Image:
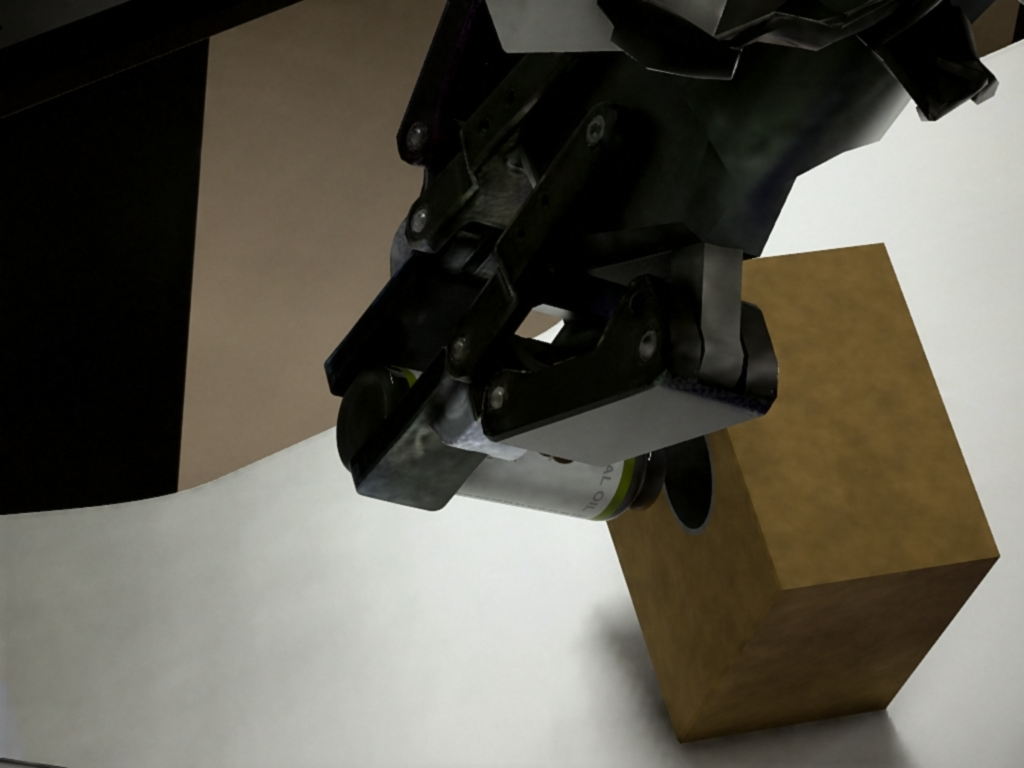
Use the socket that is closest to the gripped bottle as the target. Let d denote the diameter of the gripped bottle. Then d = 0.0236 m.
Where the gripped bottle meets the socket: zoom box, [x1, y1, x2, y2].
[160, 208, 720, 768]
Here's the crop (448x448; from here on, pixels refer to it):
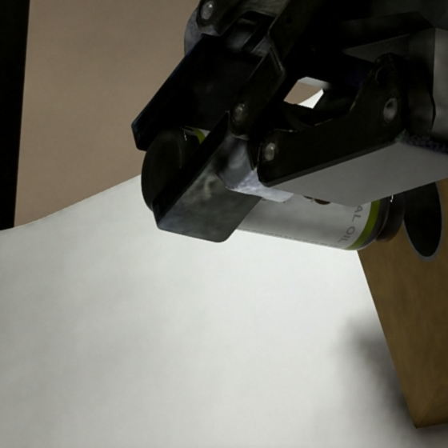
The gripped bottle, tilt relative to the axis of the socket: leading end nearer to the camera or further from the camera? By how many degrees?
Further, 12.8°
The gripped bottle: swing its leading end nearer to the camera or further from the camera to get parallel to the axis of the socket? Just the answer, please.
Nearer
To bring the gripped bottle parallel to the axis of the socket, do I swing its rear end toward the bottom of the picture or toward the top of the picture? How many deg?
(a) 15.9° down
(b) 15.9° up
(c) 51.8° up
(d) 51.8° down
a
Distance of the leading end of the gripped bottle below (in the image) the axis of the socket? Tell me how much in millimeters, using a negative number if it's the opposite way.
0.3
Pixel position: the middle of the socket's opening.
[420, 206]
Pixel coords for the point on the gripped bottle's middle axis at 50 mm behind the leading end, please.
[228, 181]
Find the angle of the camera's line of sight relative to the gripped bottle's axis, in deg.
56.7°
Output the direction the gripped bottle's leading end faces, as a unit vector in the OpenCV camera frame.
[0.84, 0.17, 0.52]
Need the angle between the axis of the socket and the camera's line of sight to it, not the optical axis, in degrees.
67.4°
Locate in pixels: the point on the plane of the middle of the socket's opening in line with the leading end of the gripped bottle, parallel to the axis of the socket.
[420, 208]
